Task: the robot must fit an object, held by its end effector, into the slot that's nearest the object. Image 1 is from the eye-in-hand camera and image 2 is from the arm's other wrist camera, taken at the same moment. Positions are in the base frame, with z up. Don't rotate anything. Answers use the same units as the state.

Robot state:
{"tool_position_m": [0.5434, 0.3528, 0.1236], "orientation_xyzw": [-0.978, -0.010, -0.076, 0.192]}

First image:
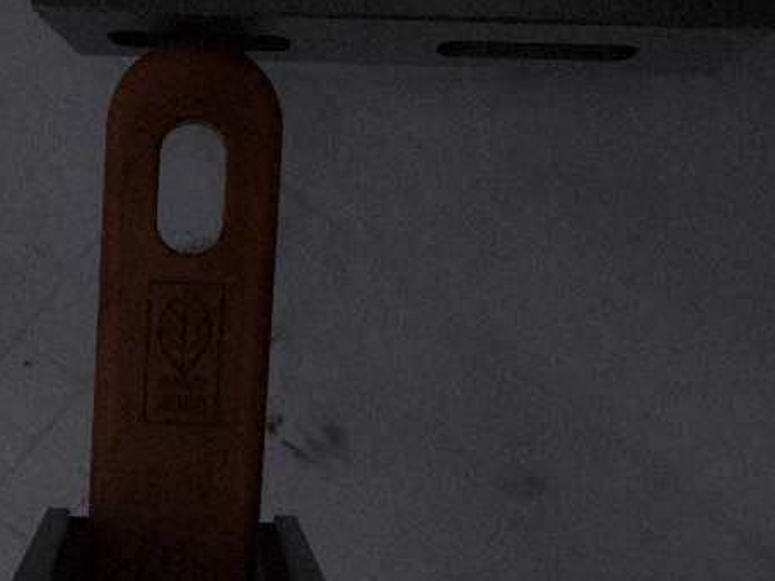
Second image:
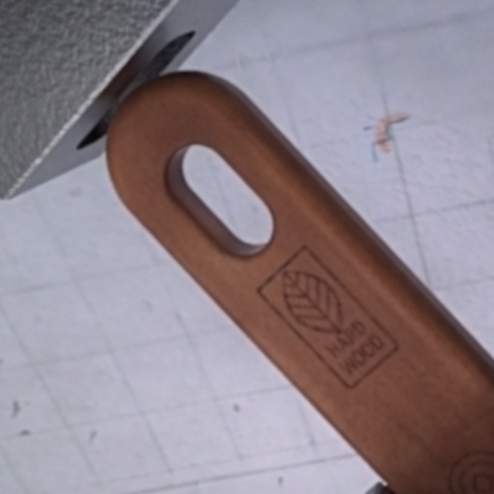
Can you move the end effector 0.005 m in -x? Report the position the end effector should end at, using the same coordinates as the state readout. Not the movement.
[0.5384, 0.3528, 0.1236]
